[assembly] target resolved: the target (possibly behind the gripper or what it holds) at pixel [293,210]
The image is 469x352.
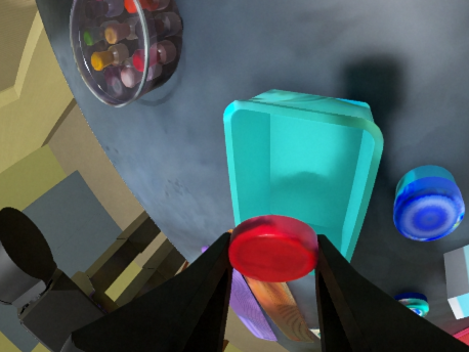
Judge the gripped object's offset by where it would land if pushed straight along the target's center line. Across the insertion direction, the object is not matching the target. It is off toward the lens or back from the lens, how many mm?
Toward the lens, 6.0 mm.

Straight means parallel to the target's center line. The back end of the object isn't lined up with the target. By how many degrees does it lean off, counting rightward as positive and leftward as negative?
+18.3°

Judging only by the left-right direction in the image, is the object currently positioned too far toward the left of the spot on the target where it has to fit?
Yes

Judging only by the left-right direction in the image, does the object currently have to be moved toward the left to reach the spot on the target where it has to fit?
No

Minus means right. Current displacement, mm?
1.9 mm
